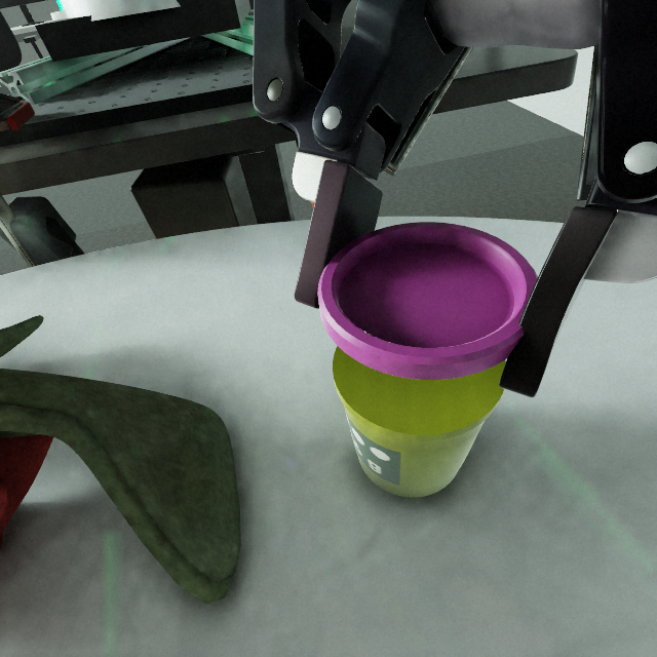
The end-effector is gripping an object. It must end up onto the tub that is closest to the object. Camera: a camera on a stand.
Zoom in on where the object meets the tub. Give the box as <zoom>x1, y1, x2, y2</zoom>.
<zoom>250, 170, 560, 480</zoom>
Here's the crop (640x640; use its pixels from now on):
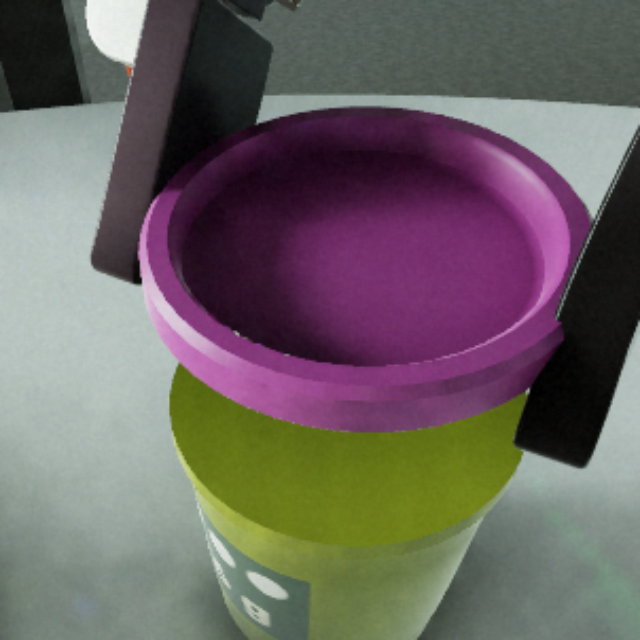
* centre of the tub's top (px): (341, 391)
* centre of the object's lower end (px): (354, 263)
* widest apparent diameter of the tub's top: 363 px
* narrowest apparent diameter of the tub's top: 269 px
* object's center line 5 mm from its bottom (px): (356, 230)
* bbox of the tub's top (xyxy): [168, 276, 530, 547]
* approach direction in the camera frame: [0.13, 0.72, 0.68]
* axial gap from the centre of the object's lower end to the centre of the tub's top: 20.4 mm
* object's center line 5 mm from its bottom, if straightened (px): (355, 229)
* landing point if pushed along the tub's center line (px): (349, 379)
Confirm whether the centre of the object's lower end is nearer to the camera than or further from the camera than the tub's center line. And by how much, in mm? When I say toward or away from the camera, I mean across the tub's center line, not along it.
2.1 mm further
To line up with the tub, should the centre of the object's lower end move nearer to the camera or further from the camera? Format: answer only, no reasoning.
nearer
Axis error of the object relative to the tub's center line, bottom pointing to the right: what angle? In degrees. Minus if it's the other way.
-1
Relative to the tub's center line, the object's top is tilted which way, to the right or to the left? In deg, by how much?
1 degree right
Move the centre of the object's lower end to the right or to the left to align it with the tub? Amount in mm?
0.9 mm left
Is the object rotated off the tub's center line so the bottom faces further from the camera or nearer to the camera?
further
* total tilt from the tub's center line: 2 degrees
